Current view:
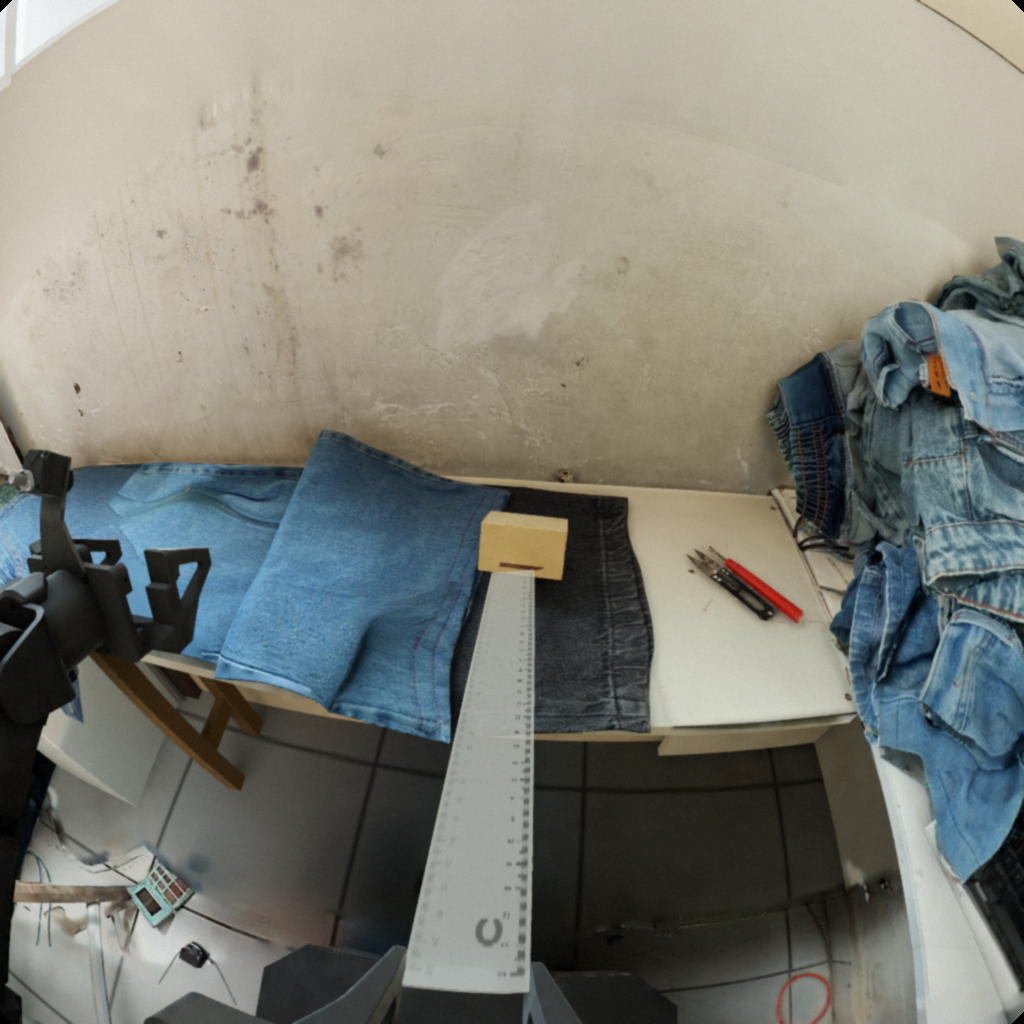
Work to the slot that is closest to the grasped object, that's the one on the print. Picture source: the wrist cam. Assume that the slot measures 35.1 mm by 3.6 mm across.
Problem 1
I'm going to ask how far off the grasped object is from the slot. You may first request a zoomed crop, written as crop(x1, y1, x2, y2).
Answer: crop(450, 530, 560, 640)
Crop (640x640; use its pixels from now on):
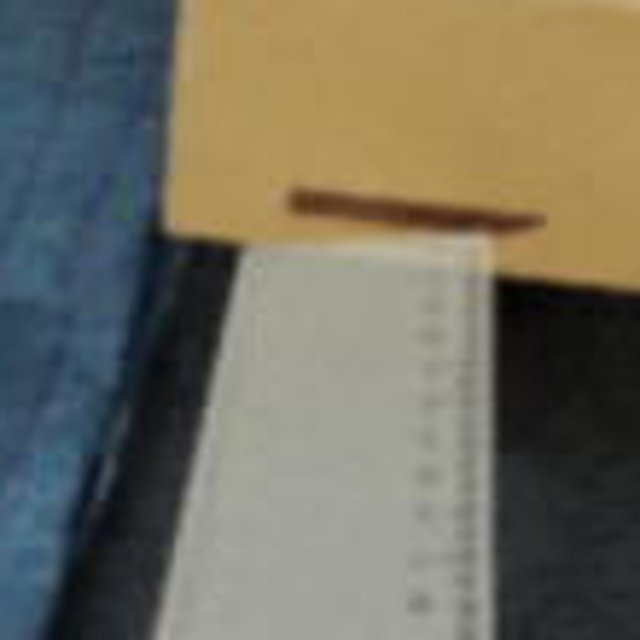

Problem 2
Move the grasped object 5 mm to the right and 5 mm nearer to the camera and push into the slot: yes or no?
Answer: No. Swing the grasped object's rear end 5° to the left, pivoting on its leading end. Turn it 10° clockwise, as seen from its rear end. Then make that move, and guide it straight in.
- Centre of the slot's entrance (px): [415, 215]
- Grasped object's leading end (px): [367, 246]
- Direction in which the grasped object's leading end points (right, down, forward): [0.04, -0.24, 0.97]
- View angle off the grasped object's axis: 21°

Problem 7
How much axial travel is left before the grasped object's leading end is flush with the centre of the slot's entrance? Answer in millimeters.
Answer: Unclear from this far: probably 0 to 12 mm. A closer look would help.
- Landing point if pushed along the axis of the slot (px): [370, 237]
